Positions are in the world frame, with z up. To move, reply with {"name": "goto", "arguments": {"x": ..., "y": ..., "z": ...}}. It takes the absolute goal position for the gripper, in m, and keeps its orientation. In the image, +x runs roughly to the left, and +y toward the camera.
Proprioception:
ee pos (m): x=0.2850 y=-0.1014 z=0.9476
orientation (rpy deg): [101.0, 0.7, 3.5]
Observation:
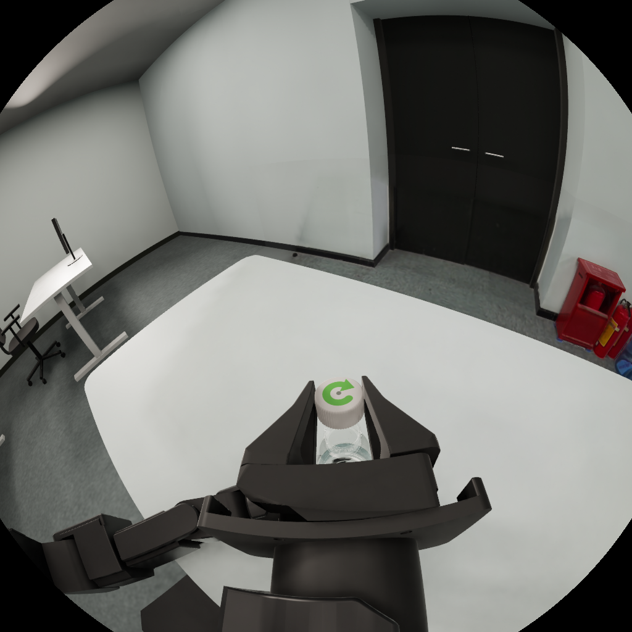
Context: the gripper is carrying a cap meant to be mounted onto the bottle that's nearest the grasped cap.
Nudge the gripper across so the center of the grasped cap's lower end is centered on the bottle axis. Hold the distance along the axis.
{"name": "goto", "arguments": {"x": 0.2850, "y": -0.0987, "z": 0.9476}}

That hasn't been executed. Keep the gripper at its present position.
{"name": "goto", "arguments": {"x": 0.2850, "y": -0.1014, "z": 0.9476}}
